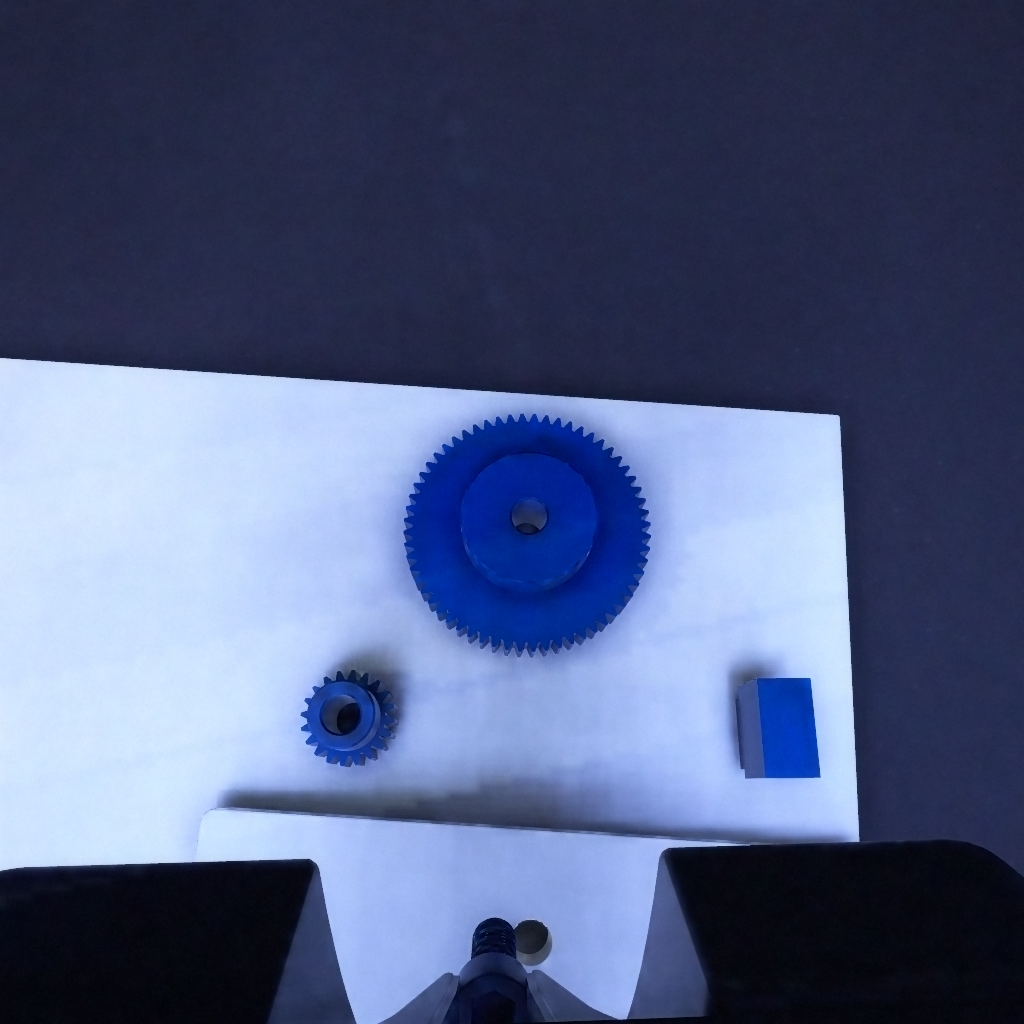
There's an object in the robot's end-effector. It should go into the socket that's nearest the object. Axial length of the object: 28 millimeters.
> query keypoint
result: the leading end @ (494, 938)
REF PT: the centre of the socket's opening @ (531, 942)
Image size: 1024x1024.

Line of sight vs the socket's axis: 9°
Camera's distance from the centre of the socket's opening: 21.6 cm
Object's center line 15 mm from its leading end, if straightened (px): (494, 952)
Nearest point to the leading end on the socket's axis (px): (537, 967)
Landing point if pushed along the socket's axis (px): (493, 917)

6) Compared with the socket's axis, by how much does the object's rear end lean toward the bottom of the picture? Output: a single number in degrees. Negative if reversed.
14

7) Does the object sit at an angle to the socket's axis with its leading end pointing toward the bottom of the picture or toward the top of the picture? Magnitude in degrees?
14° up

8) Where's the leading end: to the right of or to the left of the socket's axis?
Left

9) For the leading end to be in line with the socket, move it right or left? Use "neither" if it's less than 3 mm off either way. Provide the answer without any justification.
Right

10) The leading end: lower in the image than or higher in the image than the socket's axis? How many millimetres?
5.1 mm higher

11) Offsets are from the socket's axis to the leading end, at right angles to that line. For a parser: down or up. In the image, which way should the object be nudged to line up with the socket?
down

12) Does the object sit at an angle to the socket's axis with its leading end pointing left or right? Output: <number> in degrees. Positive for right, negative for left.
1
